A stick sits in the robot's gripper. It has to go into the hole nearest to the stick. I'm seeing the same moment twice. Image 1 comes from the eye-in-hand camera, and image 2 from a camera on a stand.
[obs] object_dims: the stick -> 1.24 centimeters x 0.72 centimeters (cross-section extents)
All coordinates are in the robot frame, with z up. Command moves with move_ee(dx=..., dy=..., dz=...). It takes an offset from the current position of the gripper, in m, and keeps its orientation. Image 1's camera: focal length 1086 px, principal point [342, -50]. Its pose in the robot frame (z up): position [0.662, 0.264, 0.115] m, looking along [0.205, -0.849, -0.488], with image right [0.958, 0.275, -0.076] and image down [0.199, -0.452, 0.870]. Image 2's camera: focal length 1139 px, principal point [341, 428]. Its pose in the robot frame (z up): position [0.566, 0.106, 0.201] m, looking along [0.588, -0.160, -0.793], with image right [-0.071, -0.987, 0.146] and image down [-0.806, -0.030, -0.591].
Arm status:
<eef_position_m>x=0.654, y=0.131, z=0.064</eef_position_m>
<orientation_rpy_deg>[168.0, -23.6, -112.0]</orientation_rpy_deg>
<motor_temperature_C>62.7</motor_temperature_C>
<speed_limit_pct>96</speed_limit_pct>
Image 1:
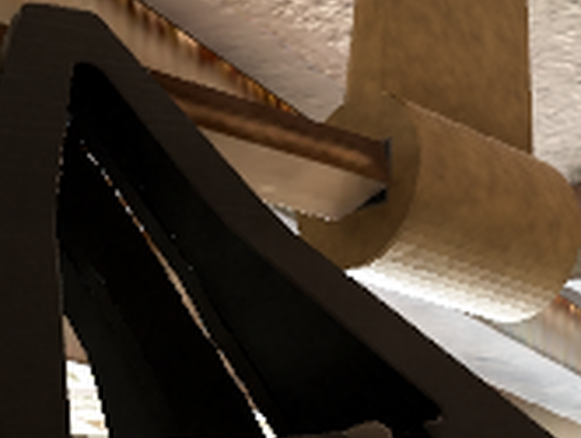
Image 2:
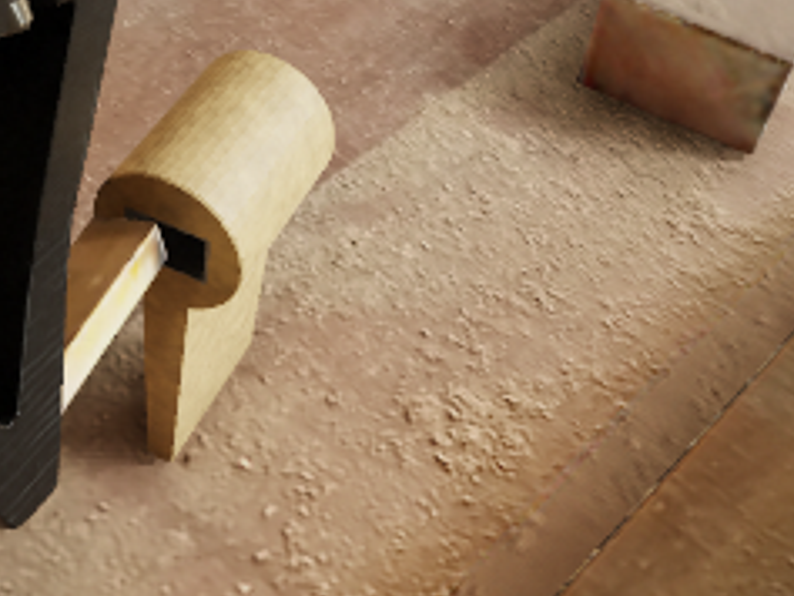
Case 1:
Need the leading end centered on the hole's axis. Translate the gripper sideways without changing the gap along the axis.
move_ee(dx=-0.002, dy=-0.004, dz=-0.002)
